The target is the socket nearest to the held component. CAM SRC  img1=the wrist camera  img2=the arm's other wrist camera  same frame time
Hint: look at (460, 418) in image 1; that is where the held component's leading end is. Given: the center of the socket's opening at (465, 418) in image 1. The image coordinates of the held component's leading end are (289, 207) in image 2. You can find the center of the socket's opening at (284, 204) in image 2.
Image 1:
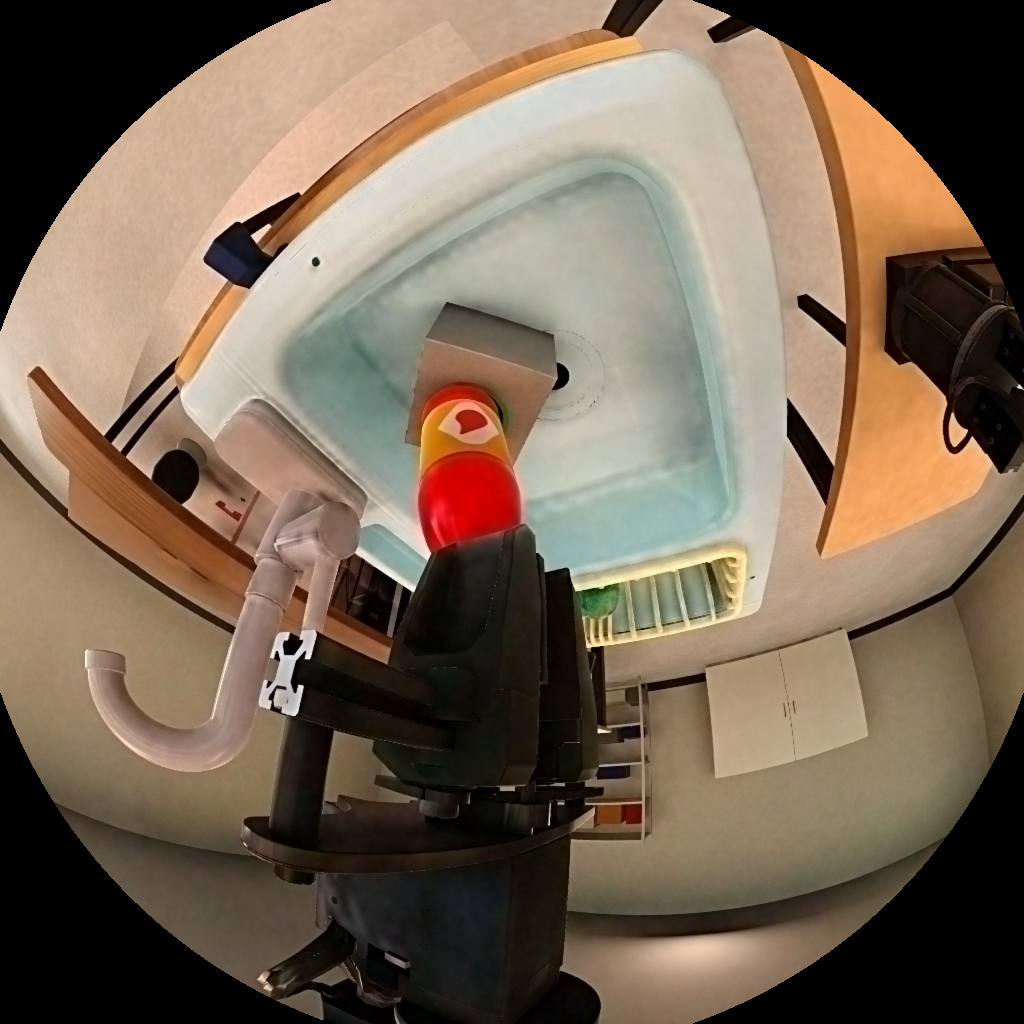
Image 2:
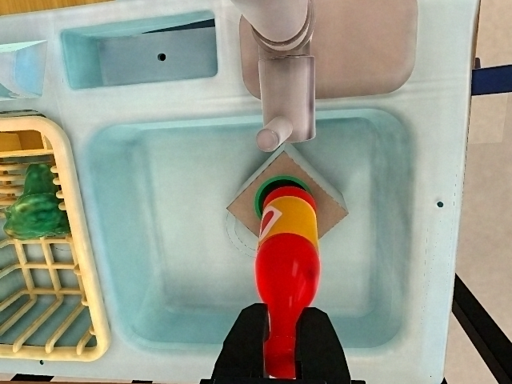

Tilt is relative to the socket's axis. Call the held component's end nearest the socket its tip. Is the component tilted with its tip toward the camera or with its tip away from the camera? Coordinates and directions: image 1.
It's tilted 10.3° with its tip away from the camera.
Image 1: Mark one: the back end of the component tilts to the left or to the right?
right
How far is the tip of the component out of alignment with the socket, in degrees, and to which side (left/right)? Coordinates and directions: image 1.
9.9 degrees, left
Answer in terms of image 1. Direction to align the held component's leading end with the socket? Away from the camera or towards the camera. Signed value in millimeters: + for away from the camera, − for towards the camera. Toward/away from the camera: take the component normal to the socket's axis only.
2.9
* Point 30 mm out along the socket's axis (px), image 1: (454, 464)
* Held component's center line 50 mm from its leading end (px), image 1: (468, 494)
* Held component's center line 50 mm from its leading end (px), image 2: (287, 260)
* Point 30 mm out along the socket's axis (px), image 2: (281, 221)
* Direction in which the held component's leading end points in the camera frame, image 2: [0.10, -0.52, 0.85]
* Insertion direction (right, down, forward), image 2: [0.13, -0.29, 0.95]
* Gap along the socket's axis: 4.8 mm
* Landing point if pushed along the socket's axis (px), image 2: (289, 205)
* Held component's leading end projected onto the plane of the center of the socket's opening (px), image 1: (462, 412)
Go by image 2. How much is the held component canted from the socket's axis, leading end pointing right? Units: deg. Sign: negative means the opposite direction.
-2.9
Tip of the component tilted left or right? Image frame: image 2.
Left
